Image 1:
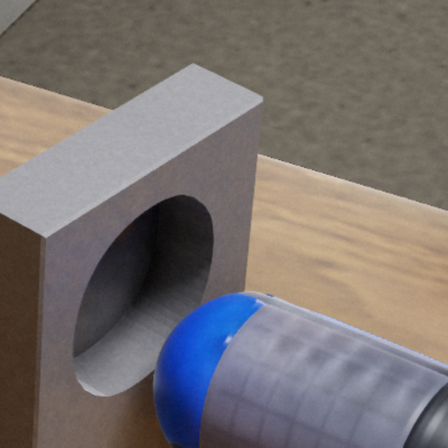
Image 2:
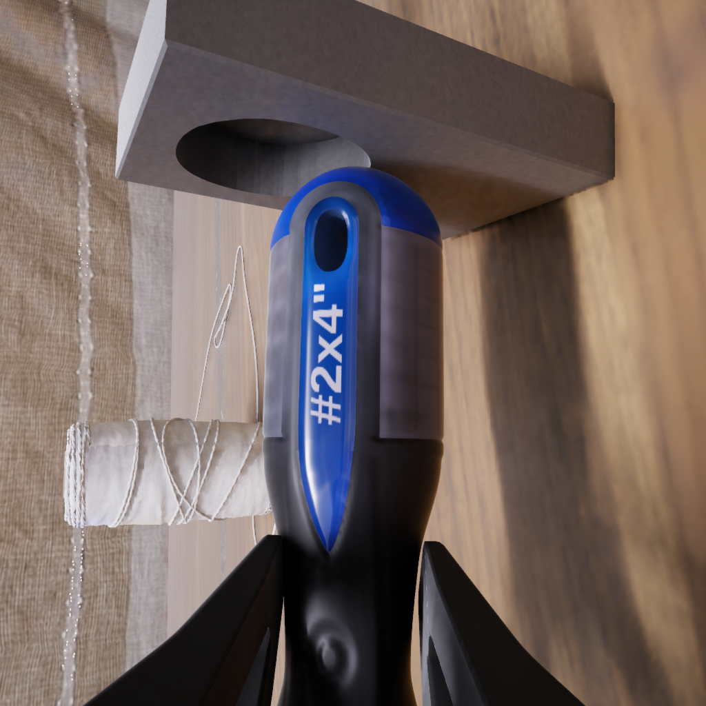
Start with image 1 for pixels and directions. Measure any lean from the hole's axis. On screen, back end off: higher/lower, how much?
Higher, 6°
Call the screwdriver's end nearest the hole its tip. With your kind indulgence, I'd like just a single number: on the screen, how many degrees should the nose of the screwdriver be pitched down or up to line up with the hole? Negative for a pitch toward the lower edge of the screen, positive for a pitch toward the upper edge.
+6°
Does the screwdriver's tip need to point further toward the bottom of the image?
No
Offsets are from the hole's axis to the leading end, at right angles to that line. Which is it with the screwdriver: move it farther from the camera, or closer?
Move it closer to the camera, 15 mm.
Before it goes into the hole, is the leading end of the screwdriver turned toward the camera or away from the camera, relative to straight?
toward
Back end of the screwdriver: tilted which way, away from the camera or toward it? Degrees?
Away from the camera, 2°
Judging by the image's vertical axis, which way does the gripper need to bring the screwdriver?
Up
